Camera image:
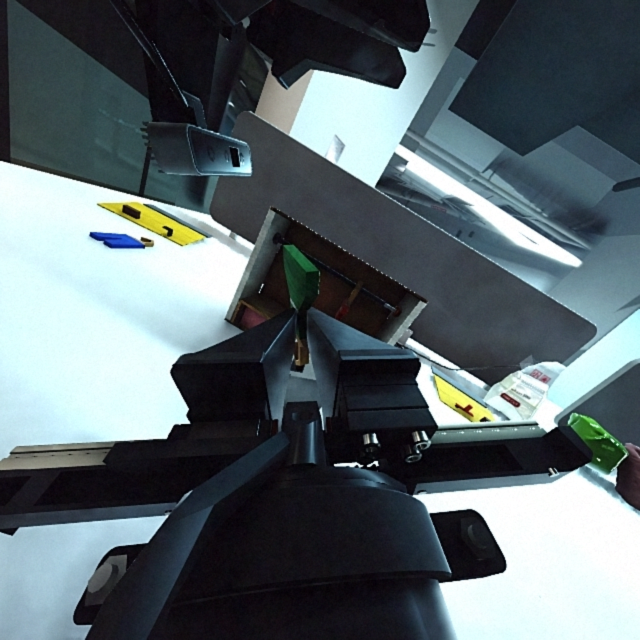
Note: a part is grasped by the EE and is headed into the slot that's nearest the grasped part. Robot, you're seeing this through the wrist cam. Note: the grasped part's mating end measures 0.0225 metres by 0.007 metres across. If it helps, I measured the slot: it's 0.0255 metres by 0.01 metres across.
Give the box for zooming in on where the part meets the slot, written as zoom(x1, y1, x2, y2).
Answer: zoom(200, 270, 370, 440)
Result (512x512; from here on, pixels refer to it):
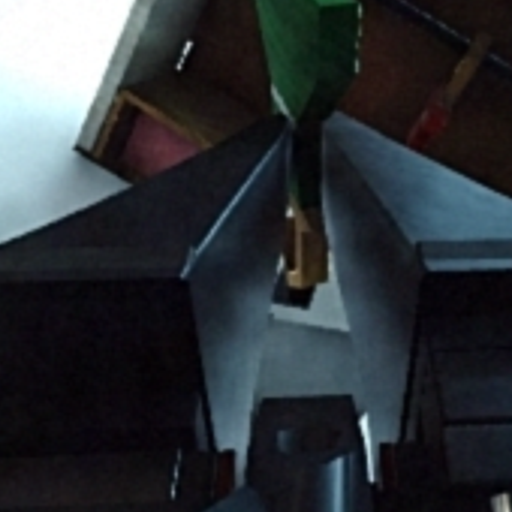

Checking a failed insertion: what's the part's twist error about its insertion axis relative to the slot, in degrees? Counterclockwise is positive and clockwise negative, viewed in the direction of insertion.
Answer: 33°

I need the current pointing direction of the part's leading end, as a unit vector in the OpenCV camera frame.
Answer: [-0.05, 0.81, 0.58]

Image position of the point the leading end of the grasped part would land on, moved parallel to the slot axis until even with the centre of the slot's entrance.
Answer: [301, 298]

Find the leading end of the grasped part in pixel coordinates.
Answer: [301, 283]

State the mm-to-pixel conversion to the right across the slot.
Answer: 3.6

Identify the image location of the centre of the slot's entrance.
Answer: [302, 268]

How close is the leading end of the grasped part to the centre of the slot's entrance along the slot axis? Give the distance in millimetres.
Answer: 5.8 mm

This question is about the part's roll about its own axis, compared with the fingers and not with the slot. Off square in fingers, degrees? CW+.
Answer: -18°

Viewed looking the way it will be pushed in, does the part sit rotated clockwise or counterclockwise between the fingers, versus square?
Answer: counterclockwise

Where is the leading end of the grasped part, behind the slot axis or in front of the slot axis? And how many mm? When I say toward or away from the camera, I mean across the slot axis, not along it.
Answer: In front, 11.2 mm
